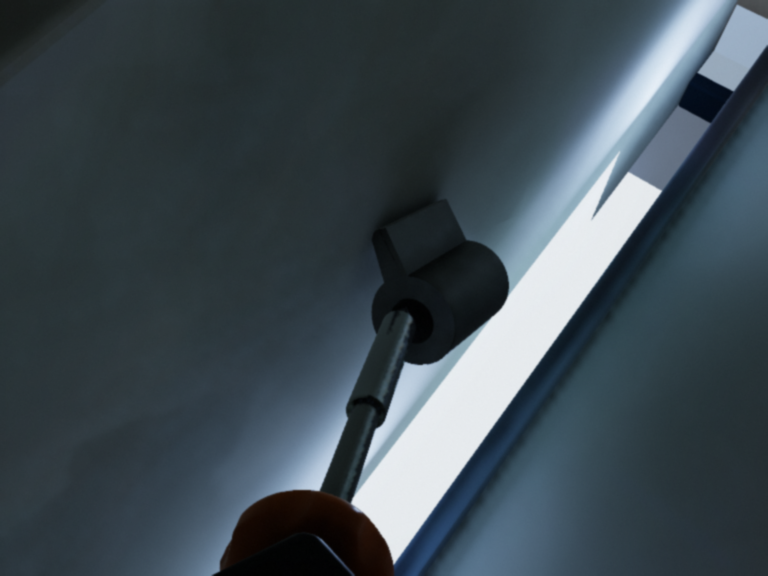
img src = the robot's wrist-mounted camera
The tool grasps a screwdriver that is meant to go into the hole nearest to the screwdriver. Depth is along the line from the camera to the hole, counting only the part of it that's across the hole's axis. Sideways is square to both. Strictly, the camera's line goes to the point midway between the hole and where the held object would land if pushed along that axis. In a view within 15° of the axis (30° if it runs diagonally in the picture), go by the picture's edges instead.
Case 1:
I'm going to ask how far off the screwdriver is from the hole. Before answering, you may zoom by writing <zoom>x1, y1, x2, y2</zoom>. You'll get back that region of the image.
<zoom>340, 230, 480, 370</zoom>
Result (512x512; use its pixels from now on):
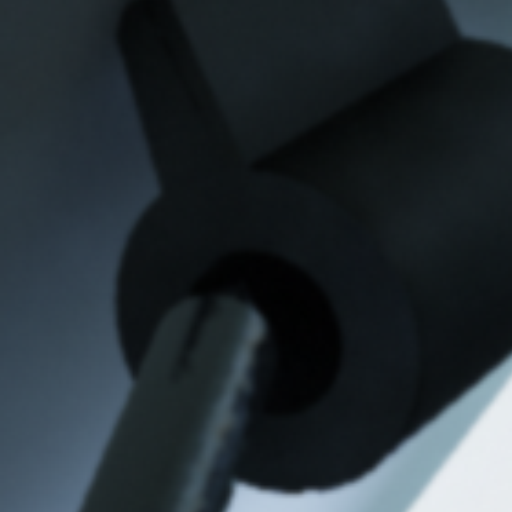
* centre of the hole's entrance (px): (263, 333)
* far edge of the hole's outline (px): (203, 373)
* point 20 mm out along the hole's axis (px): (138, 420)
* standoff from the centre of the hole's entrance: 3.4 mm
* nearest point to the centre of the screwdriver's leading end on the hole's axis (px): (243, 347)

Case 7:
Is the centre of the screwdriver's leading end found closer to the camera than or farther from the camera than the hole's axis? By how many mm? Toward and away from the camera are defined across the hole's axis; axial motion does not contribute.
closer, 2.9 mm

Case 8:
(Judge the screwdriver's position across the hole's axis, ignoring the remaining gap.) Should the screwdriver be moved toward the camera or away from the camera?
away from the camera

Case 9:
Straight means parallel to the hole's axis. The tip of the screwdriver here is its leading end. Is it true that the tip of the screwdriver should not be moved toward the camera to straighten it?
No

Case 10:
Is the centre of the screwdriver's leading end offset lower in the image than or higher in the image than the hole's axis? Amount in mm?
higher, 4.0 mm

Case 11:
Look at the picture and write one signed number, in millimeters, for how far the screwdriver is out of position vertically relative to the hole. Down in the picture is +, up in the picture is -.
-4.0 mm

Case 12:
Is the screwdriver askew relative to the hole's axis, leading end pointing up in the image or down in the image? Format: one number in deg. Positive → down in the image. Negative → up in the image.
-15.3
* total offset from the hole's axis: 5.0 mm
